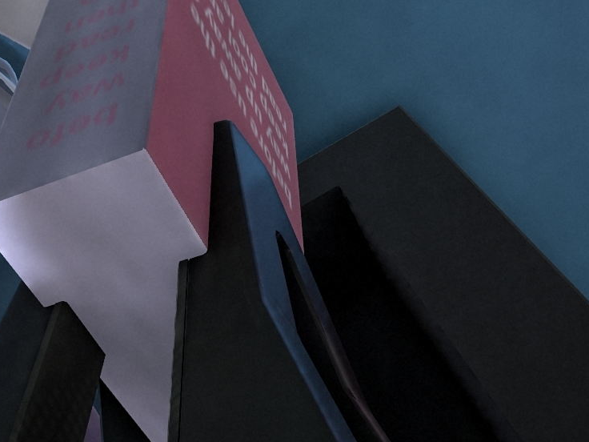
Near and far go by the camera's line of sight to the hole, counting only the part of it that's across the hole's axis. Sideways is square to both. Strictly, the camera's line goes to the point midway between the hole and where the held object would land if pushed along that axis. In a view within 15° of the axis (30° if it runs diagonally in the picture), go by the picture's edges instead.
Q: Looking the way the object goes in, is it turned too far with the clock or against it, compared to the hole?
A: With it
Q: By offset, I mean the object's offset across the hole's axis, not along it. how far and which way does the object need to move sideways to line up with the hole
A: 10 mm right
